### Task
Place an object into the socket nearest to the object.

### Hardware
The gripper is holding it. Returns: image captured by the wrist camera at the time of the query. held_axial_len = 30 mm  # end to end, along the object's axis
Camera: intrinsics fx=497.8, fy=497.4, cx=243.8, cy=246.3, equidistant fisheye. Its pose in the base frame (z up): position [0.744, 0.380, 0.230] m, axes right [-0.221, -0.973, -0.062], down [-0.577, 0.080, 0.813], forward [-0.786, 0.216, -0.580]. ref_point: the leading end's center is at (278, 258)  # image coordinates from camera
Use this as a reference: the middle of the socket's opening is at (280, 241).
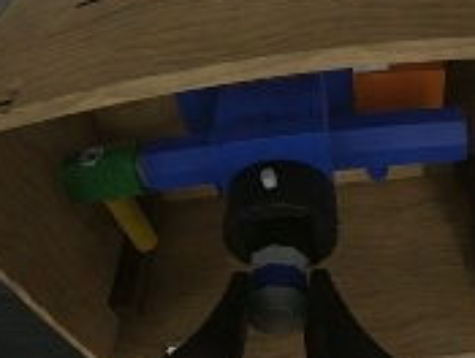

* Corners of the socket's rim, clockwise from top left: (235, 221), (311, 214), (320, 260), (252, 265)
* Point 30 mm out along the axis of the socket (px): (278, 310)
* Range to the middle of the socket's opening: 19.3 cm
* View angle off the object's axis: 55 degrees
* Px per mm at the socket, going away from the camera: 1.5
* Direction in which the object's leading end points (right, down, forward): [0.06, -0.81, 0.59]
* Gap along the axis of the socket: 1 mm
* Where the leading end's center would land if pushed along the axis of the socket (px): (278, 257)
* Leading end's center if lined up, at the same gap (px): (280, 243)
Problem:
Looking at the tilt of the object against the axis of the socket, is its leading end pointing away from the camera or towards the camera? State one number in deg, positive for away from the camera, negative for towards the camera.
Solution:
0
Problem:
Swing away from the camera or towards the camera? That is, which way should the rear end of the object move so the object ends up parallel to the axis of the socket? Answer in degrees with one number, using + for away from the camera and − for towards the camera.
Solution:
0
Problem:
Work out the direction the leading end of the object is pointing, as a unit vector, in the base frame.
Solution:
[-0.01, 0.00, -1.00]
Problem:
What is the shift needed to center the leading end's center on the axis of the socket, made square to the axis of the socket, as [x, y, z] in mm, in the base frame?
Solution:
[10.3, -2.2, 0.0]
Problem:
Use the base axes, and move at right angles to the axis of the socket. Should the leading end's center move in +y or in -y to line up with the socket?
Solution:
-y
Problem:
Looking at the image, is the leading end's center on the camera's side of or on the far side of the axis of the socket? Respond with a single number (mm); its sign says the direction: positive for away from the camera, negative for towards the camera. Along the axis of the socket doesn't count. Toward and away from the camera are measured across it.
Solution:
11
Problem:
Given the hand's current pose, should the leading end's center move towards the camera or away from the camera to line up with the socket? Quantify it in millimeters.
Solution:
Towards, 11 mm
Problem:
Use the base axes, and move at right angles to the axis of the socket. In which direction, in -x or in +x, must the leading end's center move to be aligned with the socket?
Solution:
+x
